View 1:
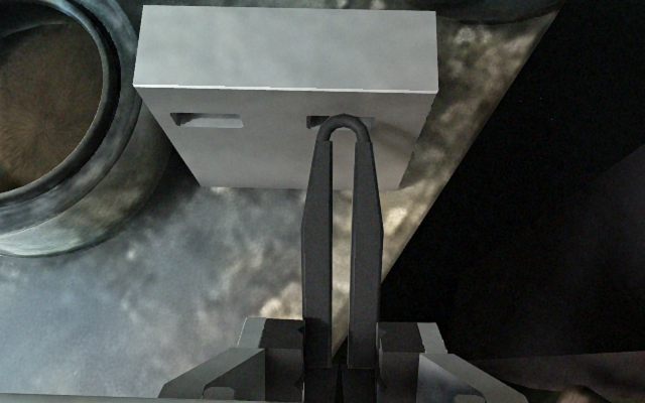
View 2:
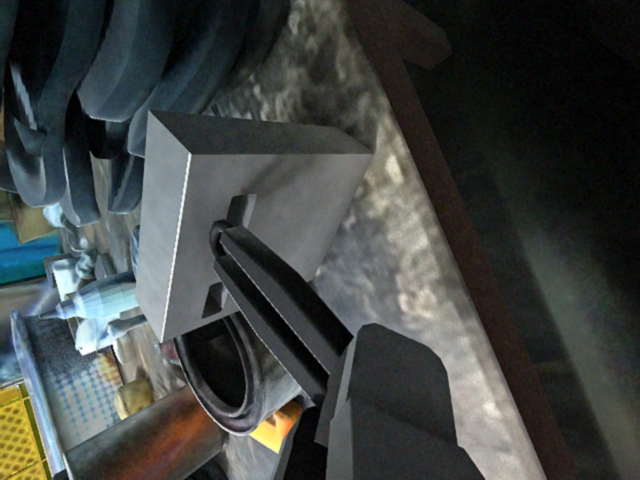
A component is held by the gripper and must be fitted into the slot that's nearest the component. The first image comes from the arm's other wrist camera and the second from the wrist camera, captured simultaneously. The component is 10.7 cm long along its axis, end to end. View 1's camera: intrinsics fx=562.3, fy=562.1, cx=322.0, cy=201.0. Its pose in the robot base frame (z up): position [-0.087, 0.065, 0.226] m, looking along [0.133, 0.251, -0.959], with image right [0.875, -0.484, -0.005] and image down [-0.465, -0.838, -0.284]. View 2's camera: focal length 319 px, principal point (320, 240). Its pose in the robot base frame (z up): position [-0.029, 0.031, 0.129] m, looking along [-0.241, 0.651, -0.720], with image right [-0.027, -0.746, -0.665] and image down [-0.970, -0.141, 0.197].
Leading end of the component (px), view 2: (211, 228)
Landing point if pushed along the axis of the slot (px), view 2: (208, 224)
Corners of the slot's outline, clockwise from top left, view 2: (231, 196), (257, 193), (243, 240), (219, 246)
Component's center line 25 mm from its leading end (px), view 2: (256, 280)
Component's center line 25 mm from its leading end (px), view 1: (342, 197)
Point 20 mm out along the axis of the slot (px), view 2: (272, 256)
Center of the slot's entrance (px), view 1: (341, 123)
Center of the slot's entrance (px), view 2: (238, 220)
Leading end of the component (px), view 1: (343, 113)

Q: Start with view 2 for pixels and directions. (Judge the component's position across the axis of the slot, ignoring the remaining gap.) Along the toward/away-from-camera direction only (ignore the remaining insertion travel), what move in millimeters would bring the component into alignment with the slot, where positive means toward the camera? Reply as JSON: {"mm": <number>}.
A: {"mm": -7.9}

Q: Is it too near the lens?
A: Yes
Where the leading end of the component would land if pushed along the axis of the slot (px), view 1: (344, 107)

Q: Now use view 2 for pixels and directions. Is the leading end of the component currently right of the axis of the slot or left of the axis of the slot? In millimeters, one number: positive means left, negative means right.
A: 8.2

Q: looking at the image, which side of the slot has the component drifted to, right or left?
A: left
